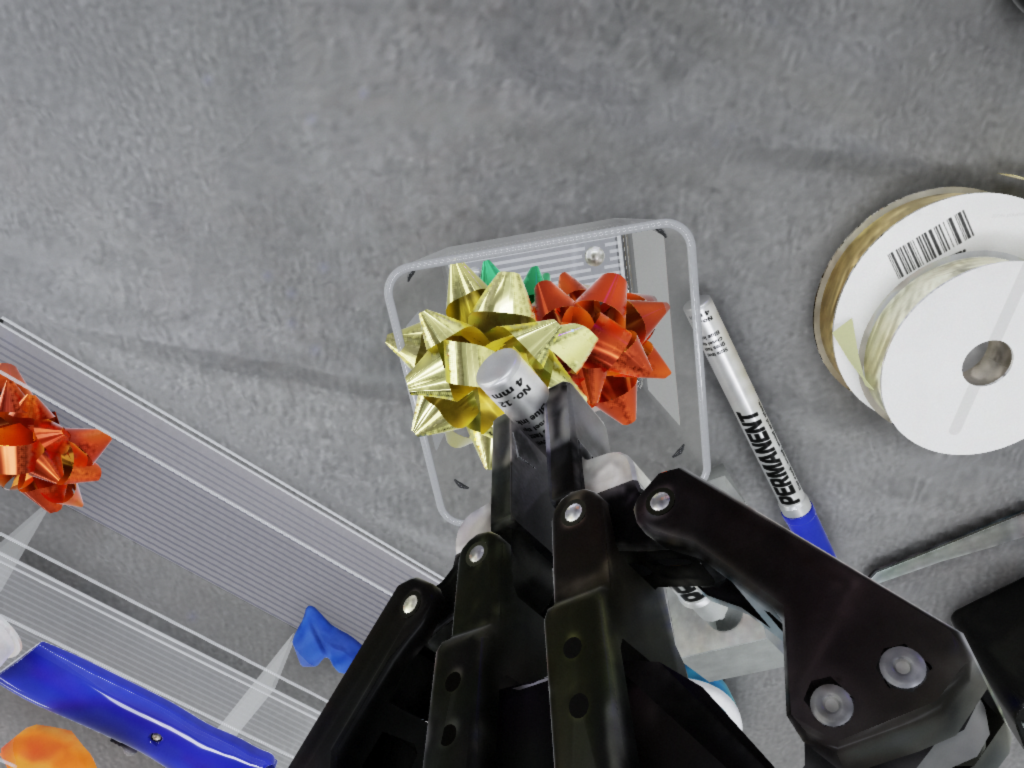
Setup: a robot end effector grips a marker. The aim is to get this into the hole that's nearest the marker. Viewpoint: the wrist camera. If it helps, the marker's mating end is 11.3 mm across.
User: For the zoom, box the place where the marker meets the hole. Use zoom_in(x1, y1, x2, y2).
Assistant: zoom_in(650, 570, 760, 680)
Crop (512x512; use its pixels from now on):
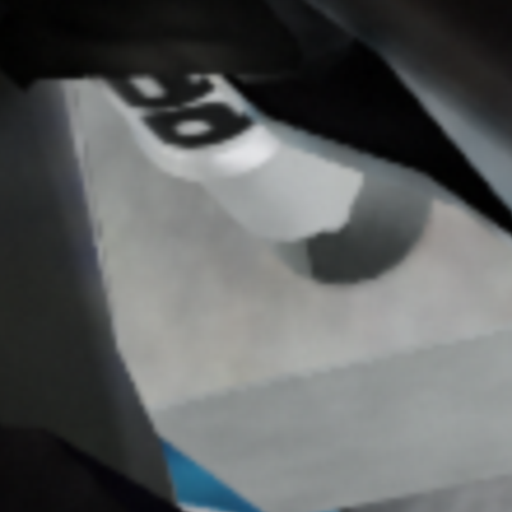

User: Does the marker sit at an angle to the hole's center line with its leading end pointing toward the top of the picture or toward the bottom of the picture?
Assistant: down

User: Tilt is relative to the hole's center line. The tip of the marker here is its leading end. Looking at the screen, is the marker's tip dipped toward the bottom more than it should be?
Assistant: Yes

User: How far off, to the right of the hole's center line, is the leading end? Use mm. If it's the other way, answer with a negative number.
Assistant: 0.5

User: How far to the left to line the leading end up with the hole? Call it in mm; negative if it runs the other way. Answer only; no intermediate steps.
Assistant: 0.5

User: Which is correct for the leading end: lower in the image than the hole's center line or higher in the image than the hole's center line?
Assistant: lower

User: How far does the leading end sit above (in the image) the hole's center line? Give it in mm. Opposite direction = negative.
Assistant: -3.7

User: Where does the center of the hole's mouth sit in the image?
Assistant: (340, 191)

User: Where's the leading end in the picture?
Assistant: (336, 217)

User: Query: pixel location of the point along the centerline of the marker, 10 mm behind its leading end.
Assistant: (281, 157)

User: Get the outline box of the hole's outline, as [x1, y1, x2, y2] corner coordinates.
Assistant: [251, 101, 432, 285]

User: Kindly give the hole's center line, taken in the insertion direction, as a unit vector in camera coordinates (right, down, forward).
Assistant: [0.55, 0.55, 0.63]

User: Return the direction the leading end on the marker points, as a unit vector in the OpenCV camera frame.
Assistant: [0.57, 0.63, 0.53]

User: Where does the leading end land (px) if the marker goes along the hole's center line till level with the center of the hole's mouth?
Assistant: (356, 237)
